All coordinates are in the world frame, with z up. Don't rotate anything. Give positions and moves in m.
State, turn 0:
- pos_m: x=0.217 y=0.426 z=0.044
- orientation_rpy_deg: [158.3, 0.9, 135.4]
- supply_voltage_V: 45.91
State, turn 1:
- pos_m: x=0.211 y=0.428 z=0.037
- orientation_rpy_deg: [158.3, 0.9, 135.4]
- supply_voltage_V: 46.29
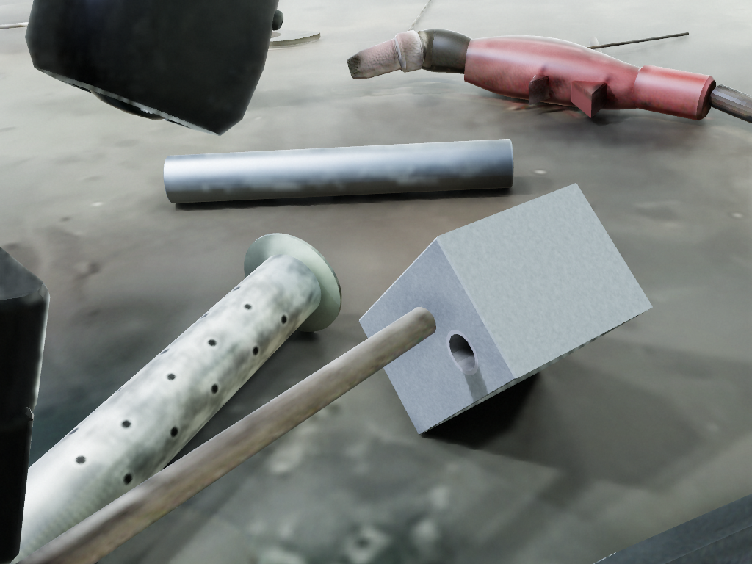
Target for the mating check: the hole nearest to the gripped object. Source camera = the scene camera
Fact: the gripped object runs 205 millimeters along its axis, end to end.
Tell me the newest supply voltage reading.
46.29 V
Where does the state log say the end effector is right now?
x=0.211 y=0.428 z=0.037
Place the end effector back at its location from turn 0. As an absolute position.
x=0.217 y=0.426 z=0.044
